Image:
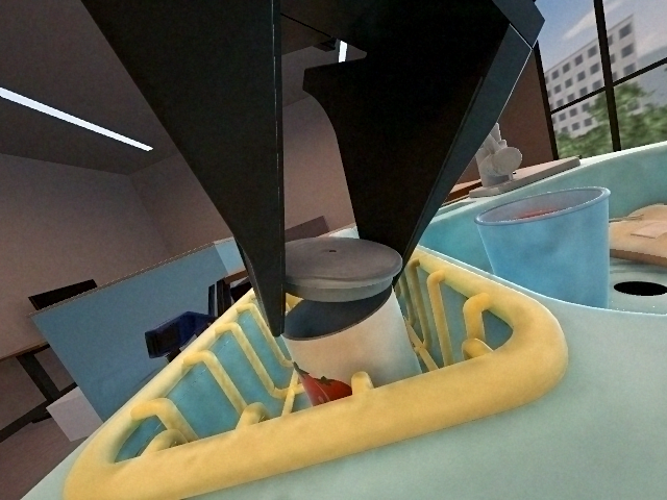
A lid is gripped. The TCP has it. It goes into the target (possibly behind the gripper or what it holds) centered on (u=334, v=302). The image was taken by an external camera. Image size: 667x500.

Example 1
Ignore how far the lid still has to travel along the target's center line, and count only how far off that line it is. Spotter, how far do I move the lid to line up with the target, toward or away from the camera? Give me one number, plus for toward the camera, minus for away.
-3.5 mm
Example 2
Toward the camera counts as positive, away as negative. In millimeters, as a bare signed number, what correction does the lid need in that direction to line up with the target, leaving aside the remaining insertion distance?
-3.5
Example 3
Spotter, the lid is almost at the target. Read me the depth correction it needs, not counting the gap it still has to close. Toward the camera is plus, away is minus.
-3.5 mm
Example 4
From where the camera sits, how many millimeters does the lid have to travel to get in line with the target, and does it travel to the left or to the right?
3.4 mm, to the left
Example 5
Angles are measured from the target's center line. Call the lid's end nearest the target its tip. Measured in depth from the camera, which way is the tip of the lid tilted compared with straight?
Away from the camera
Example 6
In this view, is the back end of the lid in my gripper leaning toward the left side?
No
